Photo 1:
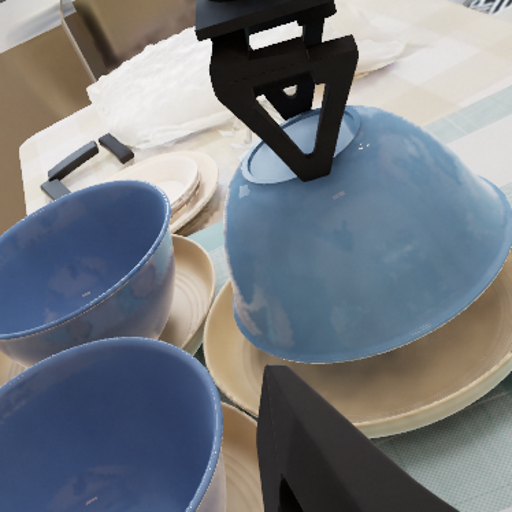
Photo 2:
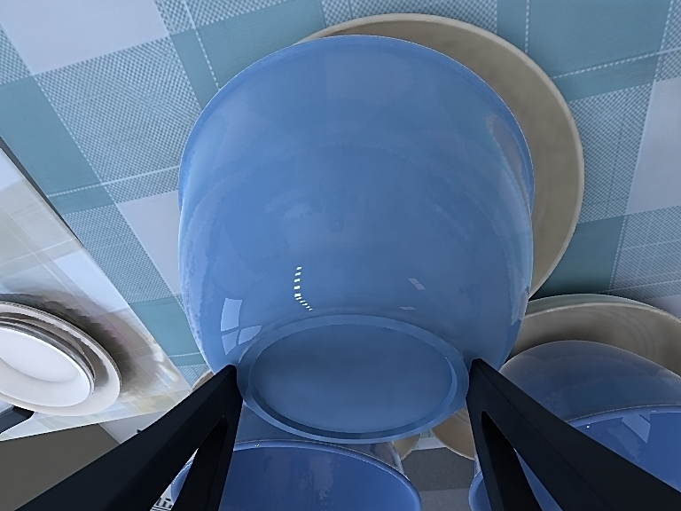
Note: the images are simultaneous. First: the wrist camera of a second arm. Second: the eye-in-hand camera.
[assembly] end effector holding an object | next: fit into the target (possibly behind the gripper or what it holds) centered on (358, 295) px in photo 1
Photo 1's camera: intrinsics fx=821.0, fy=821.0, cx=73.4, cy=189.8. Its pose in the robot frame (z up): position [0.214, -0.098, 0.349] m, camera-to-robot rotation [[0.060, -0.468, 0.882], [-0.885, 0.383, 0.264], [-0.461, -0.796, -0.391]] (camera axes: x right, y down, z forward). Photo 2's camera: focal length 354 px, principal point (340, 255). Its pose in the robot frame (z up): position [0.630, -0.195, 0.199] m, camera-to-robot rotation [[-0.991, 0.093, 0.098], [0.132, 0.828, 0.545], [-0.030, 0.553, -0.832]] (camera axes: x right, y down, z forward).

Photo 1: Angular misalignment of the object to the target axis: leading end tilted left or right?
Right
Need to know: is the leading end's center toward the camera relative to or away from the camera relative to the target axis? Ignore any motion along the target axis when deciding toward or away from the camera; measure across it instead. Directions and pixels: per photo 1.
Away
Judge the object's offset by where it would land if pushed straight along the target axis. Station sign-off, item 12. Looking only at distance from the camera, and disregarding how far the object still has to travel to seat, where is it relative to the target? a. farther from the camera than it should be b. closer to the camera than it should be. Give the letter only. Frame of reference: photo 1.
a
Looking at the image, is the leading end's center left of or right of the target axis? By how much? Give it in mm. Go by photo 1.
10.3 mm right
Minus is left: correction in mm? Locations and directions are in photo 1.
-10.3 mm
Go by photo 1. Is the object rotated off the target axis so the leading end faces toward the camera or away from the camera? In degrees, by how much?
0.7° toward
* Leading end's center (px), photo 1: (362, 258)
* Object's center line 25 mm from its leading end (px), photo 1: (345, 226)
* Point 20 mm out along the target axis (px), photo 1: (347, 269)
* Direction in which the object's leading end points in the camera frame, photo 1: [0.53, 0.77, 0.36]
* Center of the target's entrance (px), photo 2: (386, 234)
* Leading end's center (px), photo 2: (352, 232)
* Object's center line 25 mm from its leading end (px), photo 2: (352, 263)
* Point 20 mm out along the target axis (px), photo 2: (389, 255)
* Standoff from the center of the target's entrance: 11.7 mm
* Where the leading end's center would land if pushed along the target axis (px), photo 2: (352, 221)
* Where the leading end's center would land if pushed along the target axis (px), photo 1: (368, 272)
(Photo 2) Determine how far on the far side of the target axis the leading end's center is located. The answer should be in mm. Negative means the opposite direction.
-10.2
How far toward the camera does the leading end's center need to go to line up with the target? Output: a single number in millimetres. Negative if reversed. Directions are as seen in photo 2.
-10.2
